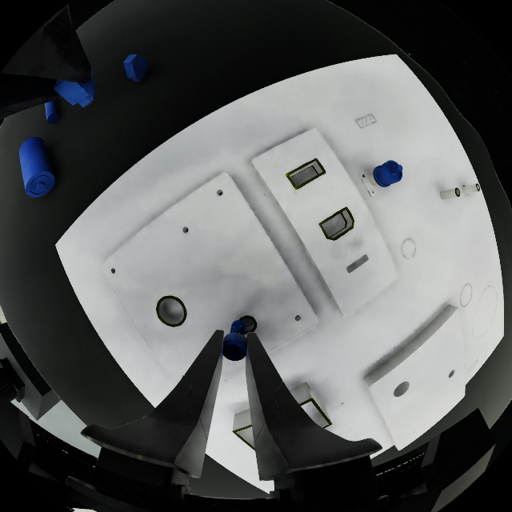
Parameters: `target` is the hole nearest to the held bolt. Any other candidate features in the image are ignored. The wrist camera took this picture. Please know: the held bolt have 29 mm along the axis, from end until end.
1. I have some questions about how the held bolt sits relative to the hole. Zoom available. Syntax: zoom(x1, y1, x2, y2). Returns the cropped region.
zoom(190, 280, 290, 380)
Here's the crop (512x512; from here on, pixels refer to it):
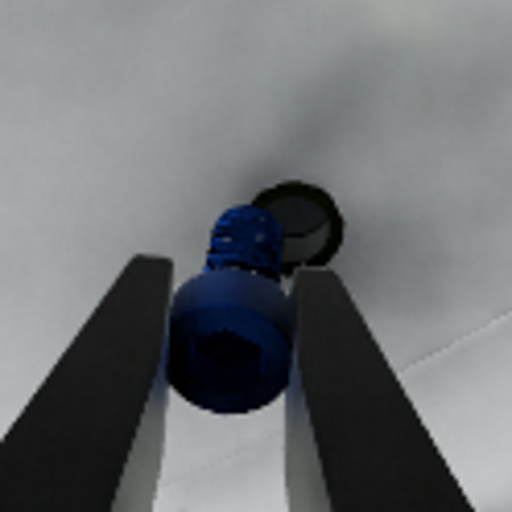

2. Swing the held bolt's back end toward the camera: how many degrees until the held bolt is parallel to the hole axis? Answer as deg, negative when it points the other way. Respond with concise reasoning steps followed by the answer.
If it were straight, the held bolt would be seen about 23° from end-on
It's seen about 26° from end-on
Its back end leans 26 - 23 = 3° away from the camera, so its leading end points toward the camera
Answer: +3
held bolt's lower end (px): [248, 234]
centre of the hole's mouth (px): [292, 230]
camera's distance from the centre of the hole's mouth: 13.6 cm
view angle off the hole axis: 22°
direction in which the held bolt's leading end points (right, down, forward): [0.00, -0.13, 0.99]
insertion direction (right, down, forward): [0.00, -0.07, 1.00]
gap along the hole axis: 4.5 mm
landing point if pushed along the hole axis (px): [251, 220]
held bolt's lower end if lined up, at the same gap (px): [291, 244]
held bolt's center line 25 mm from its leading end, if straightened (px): [229, 330]
